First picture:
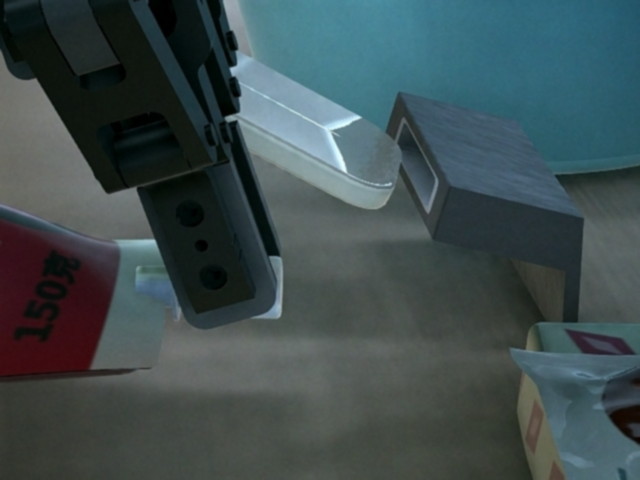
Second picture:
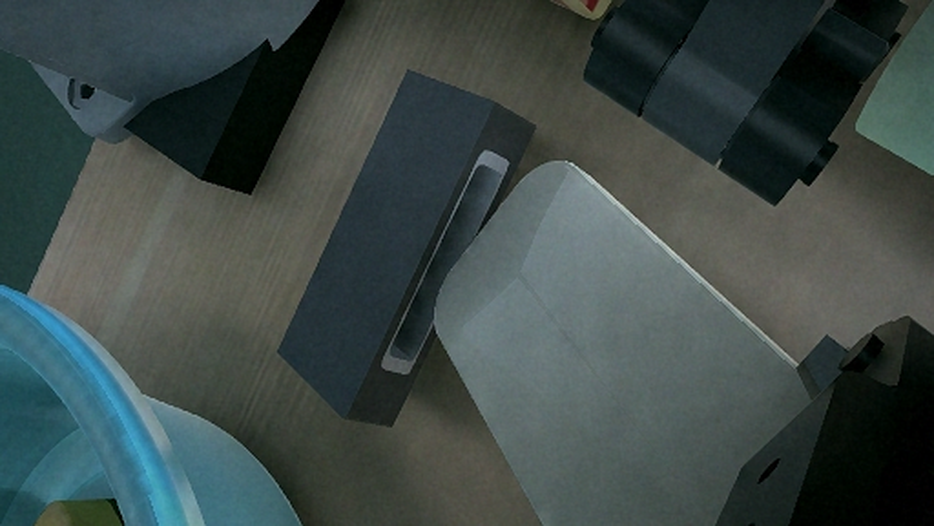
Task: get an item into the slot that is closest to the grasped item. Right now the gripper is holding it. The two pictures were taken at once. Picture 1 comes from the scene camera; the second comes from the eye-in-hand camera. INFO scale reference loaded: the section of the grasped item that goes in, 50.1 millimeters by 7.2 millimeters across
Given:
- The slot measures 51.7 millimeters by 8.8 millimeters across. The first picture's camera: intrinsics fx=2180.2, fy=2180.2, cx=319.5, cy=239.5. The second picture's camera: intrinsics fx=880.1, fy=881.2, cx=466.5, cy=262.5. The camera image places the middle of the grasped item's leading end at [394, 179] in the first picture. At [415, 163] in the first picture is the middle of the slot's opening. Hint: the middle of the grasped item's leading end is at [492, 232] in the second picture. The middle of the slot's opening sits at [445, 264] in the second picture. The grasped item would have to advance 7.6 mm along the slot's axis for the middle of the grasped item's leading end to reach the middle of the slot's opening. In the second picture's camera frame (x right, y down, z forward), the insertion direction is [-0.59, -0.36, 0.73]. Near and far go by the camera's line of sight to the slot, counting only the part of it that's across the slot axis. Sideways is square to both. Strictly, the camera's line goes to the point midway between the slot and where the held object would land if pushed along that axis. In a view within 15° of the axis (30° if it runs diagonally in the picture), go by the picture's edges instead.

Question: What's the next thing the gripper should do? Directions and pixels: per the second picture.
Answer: Tilt the item's rear end 14 degrees toward the top of the picture and 10 degrees further from the camera, pivoting on its leading end. Roll it 5 degrees anticlockwise, as seen from its rear end. Shift the item 12.4 mm toward the bottom of the picture and 0.9 mm nearer to the camera. Then guide it straight in.
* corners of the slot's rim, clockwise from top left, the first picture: [404, 120], [436, 179], [426, 209], [395, 148]
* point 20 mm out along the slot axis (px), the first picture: [347, 147]
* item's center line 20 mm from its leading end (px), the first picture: [330, 145]
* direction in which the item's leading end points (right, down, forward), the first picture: [0.88, 0.47, 0.08]
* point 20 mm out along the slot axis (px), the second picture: [495, 296]
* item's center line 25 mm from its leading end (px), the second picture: [533, 285]
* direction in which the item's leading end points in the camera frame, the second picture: [-0.33, -0.48, 0.81]
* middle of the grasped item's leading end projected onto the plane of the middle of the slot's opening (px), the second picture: [473, 222]
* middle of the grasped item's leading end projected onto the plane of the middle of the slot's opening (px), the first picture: [420, 185]
